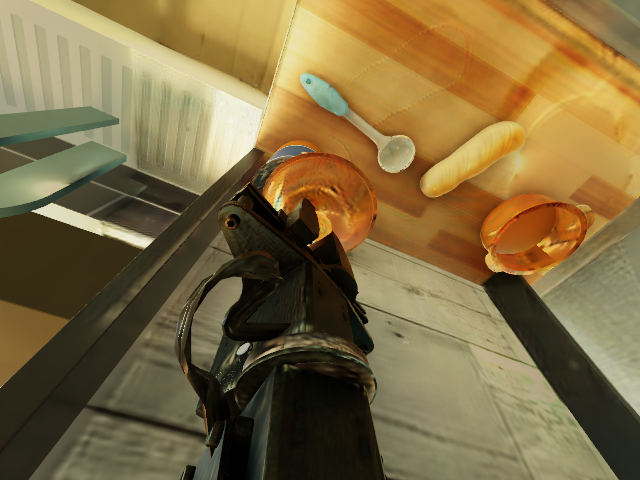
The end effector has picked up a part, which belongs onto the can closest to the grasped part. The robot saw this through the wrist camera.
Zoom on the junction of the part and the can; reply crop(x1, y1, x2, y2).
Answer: crop(220, 90, 440, 310)
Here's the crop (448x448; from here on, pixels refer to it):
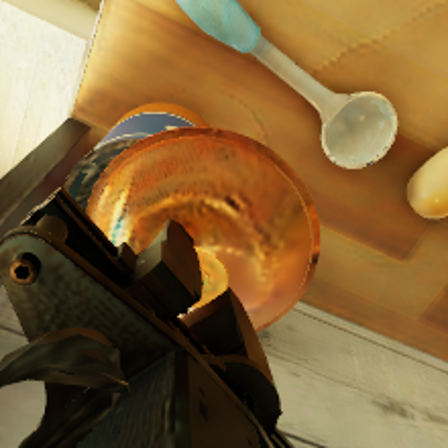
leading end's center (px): (200, 247)
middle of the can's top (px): (141, 224)
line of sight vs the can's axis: 25 deg
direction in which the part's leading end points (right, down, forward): [0.08, -0.54, 0.84]
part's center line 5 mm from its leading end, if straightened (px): (199, 253)
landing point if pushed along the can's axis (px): (204, 219)
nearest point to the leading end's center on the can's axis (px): (130, 251)
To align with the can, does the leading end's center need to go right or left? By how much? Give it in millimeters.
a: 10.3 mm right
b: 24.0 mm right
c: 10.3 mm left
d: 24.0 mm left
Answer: d
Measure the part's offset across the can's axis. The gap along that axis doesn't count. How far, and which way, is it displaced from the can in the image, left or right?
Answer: 24.0 mm right
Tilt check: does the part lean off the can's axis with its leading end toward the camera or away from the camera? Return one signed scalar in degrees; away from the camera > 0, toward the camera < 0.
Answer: -1
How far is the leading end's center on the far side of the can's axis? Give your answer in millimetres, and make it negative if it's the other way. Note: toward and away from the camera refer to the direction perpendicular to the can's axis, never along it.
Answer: -9.3
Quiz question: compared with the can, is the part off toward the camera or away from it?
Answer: Toward it
